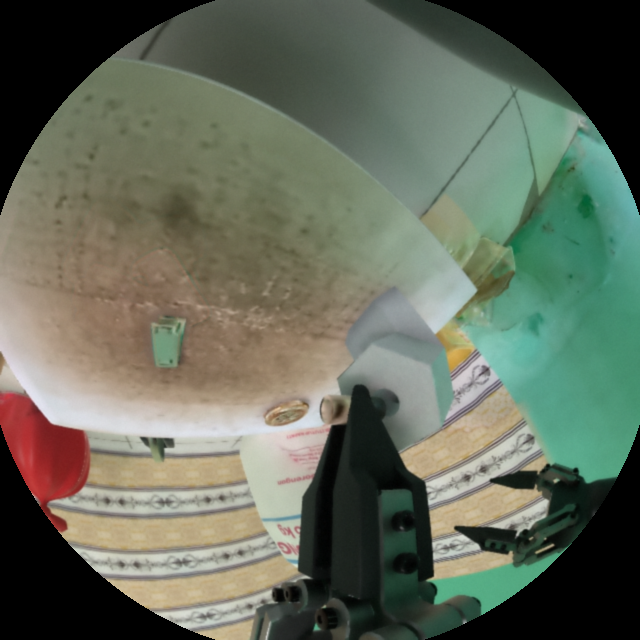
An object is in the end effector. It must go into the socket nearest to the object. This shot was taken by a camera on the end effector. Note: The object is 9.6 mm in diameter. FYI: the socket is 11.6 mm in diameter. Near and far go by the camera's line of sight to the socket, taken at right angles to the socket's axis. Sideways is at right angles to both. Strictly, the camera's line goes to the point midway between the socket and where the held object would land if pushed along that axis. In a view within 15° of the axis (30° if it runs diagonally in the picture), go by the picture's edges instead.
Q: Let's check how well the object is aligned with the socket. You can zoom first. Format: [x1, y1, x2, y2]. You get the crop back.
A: [290, 370, 400, 480]
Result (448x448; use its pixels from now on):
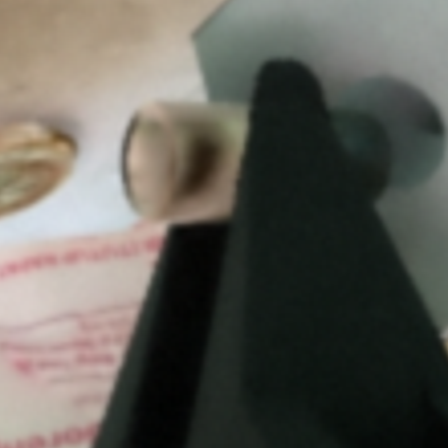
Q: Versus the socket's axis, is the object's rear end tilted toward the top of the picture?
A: yes
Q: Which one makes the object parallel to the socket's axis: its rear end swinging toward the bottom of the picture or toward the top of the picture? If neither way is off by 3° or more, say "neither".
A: down
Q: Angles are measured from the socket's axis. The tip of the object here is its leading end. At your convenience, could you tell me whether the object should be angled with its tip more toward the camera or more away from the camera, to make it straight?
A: Away
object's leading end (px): x=357, y=160
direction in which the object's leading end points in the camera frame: [0.90, 0.20, 0.40]
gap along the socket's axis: 6 mm
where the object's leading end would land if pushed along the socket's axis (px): x=386, y=134
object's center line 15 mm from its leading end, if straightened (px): x=266, y=241
